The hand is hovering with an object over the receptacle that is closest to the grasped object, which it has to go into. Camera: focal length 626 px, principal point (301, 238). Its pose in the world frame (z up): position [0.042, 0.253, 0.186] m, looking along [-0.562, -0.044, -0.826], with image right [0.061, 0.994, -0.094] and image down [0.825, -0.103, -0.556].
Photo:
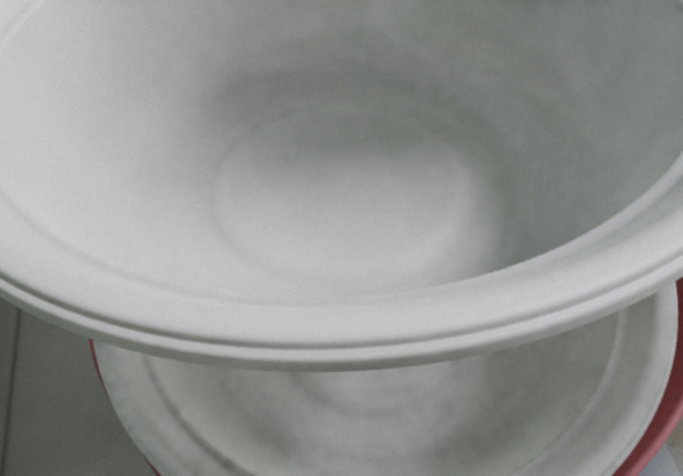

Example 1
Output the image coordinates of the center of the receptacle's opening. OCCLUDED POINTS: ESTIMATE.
(369, 245)
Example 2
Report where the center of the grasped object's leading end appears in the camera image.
(341, 184)
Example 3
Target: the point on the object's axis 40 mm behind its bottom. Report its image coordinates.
(330, 10)
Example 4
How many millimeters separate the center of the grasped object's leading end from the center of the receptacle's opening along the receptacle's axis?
21.7 mm
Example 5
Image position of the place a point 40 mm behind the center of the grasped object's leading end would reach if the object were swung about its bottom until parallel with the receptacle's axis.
(330, 30)
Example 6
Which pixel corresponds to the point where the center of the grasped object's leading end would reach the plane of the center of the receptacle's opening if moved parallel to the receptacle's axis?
(344, 240)
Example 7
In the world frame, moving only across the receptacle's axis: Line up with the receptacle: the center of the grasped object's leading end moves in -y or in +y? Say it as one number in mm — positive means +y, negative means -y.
5.6
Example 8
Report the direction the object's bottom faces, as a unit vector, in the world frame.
[0.14, -0.01, -0.99]
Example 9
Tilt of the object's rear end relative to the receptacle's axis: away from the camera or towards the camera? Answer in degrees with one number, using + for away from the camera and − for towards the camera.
8
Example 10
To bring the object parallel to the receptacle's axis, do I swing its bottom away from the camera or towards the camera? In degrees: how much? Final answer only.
Away, 8 degrees
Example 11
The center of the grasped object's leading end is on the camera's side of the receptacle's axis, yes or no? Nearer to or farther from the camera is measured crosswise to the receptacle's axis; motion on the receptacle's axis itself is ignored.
No
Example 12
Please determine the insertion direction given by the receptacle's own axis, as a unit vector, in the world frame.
[0.00, 0.00, -1.00]
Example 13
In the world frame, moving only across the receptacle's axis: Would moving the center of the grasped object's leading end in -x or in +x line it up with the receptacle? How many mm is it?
+x, 2.3 mm
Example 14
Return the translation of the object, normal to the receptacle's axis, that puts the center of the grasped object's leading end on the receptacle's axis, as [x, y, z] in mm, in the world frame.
[2.3, 5.6, 0.0]
